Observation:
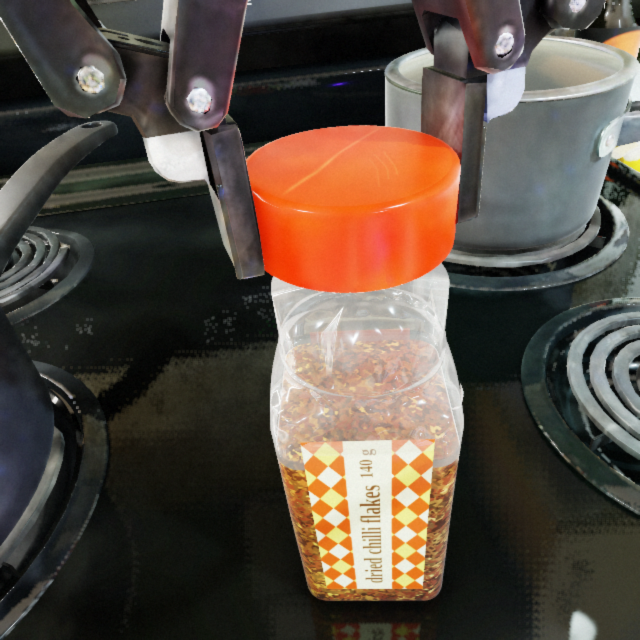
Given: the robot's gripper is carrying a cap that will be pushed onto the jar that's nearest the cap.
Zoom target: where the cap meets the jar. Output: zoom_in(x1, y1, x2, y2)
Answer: zoom_in(170, 100, 550, 480)
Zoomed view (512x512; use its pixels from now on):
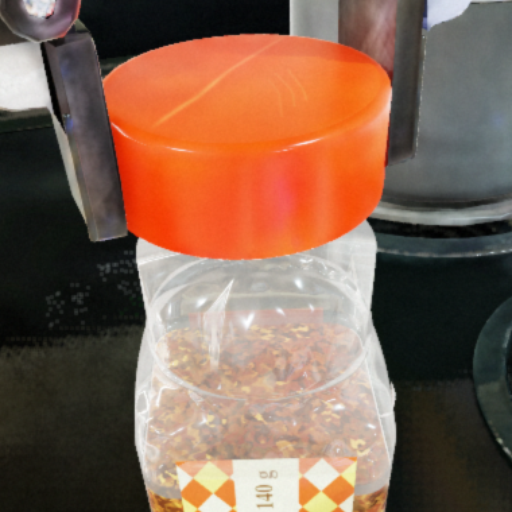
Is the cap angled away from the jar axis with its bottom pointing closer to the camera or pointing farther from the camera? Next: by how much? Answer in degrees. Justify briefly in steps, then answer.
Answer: Bottom at (244, 183)
20 mm back along its center line: (240, 89)
If it were straight, that would be at (239, 89)
The difference has a component of 0.4 px closer to the camera
At about 2.05 px/mm, that's 0.4 / 2.05 = 0.2 mm
Its rear end leans asin(0.2 / 20) = 1° that way, so its bottom points farther from the camera
Answer: Farther, 1°
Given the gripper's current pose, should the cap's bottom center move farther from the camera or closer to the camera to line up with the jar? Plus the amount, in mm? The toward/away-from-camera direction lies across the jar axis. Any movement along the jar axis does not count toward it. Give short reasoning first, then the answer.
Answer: Bottom at (244, 183), jar at (254, 240)
Gap along the axis ≈ 11.1 mm
Pushed straight on, it lands at (246, 228)
Its miss has a component of 12.5 px farther from the camera
Scale that way ≈ 2.58 px/mm
Offset = 12.5 / 2.58 = 4.8 mm
Answer: Closer, 4.8 mm
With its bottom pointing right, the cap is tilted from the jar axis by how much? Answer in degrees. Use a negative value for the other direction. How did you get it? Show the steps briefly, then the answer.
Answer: Bottom at (244, 183)
20 mm back along its center line: (240, 89)
If it were straight, that would be at (239, 89)
The difference has a component of 1.0 px right
At about 5.32 px/mm, that's 1.0 / 5.32 = 0.2 mm
Its rear end leans asin(0.2 / 20) = 1° that way, so its bottom points left
Answer: -1
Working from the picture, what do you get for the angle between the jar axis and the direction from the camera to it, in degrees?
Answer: 56°
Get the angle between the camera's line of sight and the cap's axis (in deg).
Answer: 60°
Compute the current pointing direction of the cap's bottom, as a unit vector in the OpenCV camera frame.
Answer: [0.07, 0.78, 0.63]
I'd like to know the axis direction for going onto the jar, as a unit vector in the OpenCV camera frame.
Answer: [0.08, 0.78, 0.62]
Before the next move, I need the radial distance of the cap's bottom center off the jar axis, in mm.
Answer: 5.1 mm
